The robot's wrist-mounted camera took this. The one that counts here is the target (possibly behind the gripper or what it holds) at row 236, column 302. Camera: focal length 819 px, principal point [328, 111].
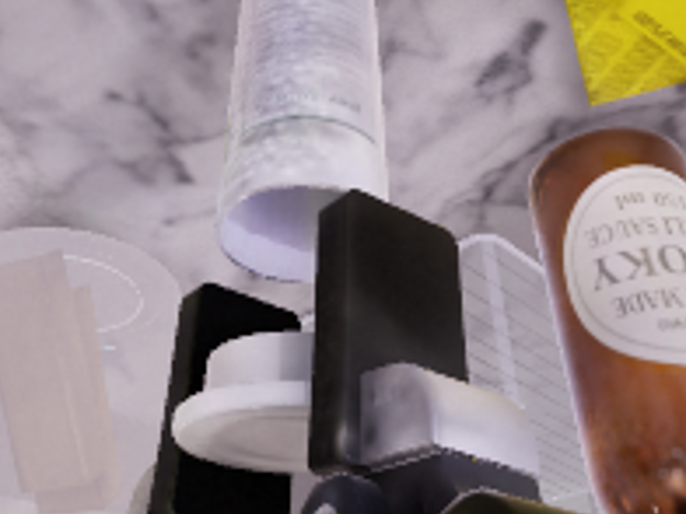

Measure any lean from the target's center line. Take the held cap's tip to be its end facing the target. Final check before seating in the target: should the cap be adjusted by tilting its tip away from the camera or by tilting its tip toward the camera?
It should be adjusted by tilting its tip 6° away from the camera.
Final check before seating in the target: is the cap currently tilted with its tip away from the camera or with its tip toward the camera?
It is tilted with its tip 6° toward the camera.
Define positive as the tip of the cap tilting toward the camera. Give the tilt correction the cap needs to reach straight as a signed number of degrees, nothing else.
-6
